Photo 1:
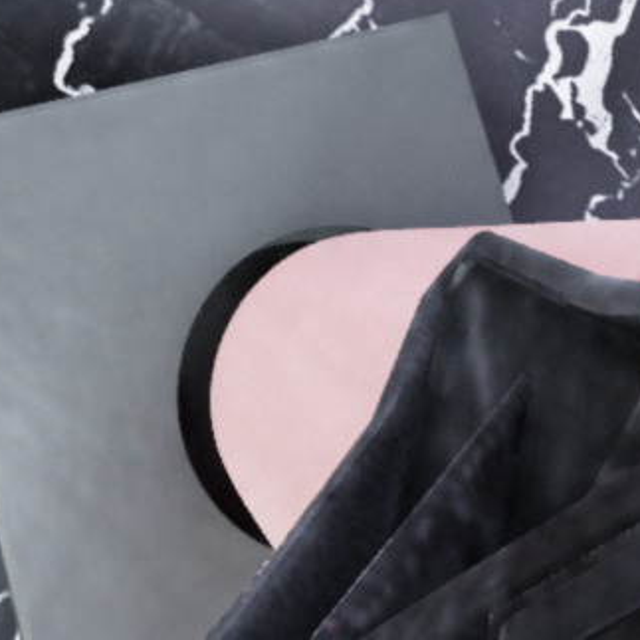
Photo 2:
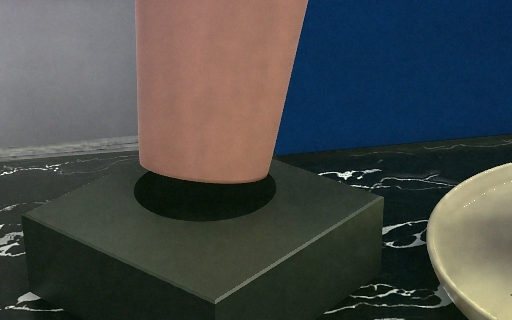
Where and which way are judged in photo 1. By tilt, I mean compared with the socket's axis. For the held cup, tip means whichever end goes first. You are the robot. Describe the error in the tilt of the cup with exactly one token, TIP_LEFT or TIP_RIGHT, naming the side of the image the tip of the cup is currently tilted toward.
TIP_LEFT
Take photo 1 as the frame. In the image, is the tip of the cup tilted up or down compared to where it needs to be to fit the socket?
up
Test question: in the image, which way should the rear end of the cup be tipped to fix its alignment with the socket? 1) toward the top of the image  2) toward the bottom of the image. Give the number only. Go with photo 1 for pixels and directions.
1
